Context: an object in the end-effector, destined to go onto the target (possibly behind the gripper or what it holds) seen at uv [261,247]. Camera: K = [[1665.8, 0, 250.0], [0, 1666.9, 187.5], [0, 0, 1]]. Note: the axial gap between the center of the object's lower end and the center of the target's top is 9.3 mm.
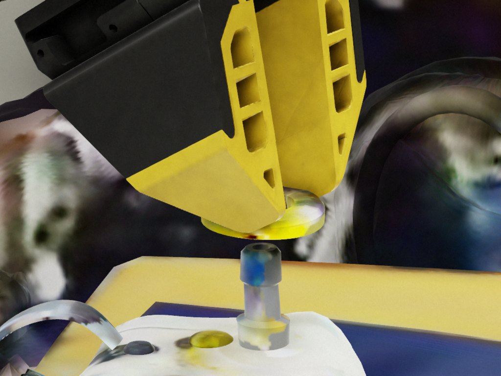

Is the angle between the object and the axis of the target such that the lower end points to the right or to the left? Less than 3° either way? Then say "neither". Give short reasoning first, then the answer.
Lower end at (264, 220)
10 mm back along its center line: (264, 187)
If it were straight, that would be at (263, 187)
The difference has a component of 0.8 px to the right
At about 3.44 px/mm, that's 0.8 / 3.44 = 0.2 mm
Its tail end leans asin(0.2 / 10) = 1° that way, so its lower end points to the left
Answer: neither
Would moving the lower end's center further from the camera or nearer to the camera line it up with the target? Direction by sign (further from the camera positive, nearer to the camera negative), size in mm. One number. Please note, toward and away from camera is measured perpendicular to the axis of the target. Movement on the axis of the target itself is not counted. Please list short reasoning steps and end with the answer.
Lower end at (264, 220), target at (261, 247)
Gap along the axis ≈ 9.3 mm
Pushed straight on, it lands at (264, 250)
Its miss has a component of 3.5 px nearer to the camera
Scale that way ≈ 1.06 px/mm
Offset = 3.5 / 1.06 = 3.3 mm
Answer: 3.3
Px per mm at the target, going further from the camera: 1.1
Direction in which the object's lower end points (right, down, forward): [-0.02, 0.96, 0.29]
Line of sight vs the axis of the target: 72°
